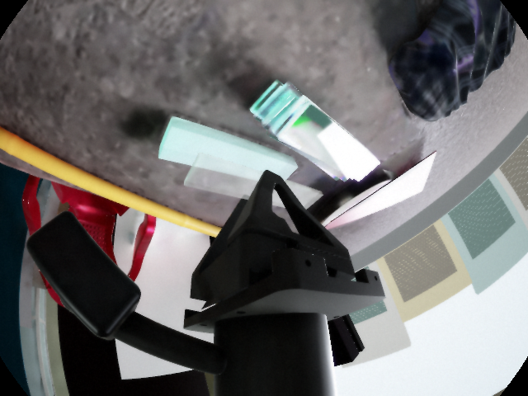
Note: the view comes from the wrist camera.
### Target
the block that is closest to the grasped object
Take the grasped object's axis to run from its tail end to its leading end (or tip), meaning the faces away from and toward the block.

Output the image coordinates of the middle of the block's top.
(236, 162)
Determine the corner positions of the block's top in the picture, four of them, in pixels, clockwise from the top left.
(170, 125), (299, 166), (279, 186), (157, 158)
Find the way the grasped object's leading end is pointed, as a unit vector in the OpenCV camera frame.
[-0.24, -0.79, 0.57]
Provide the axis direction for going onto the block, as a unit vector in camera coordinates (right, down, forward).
[-0.29, -0.79, 0.54]
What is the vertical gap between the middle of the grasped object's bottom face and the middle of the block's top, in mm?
24.2
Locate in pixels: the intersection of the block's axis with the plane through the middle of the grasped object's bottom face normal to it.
(243, 184)
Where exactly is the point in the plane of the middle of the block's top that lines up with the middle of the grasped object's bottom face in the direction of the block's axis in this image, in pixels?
(254, 164)
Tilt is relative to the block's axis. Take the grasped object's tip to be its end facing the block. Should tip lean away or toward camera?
toward
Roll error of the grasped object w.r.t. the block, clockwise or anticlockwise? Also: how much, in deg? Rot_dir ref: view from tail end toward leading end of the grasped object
0°
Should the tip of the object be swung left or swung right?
It should be swung left.
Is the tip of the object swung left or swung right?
It's swung right.
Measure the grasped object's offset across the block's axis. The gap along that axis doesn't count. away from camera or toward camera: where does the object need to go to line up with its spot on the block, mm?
toward camera, 10.4 mm
